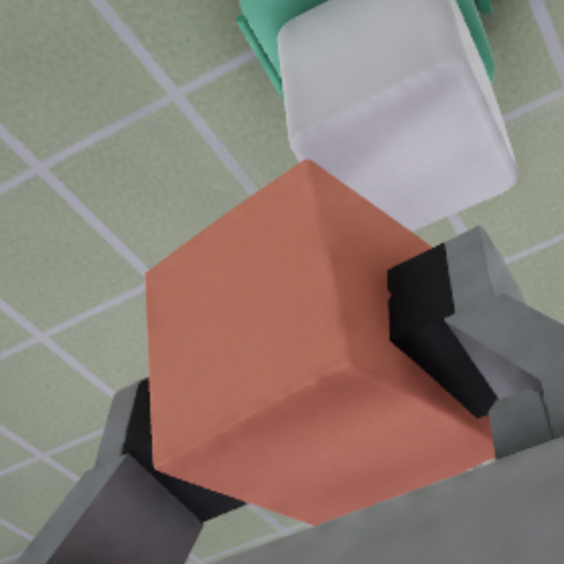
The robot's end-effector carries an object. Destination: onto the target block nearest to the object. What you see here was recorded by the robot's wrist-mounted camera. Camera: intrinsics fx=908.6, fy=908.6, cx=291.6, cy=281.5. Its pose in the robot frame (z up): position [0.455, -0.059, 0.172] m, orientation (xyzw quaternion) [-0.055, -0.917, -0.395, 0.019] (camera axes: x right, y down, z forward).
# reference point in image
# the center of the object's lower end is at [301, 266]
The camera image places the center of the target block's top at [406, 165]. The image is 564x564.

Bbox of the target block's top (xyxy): [277, 52, 525, 257]
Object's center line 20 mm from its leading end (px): [316, 375]
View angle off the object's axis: 51°
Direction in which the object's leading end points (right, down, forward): [-0.10, -0.78, 0.62]
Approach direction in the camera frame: [-0.08, -0.72, 0.69]
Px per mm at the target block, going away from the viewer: 4.4
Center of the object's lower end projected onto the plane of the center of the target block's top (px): [290, 174]
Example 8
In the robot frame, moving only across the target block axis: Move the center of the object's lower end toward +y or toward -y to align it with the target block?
+y
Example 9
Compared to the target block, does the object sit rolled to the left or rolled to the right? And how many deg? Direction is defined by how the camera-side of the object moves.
16° left
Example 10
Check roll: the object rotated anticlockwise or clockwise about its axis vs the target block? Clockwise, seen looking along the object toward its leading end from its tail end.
Anticlockwise
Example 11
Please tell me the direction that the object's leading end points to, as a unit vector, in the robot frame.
[0.01, -0.09, -1.00]
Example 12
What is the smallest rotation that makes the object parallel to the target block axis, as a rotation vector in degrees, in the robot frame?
[5, 1, 0]
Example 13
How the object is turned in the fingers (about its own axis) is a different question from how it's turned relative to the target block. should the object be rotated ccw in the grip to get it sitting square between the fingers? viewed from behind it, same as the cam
no
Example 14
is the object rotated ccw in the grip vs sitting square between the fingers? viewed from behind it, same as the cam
yes
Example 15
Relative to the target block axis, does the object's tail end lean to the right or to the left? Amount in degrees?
0°
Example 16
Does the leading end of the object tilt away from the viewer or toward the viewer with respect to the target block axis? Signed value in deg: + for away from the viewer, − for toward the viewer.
-5
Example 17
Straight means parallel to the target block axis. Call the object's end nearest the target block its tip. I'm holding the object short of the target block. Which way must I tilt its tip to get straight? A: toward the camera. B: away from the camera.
B
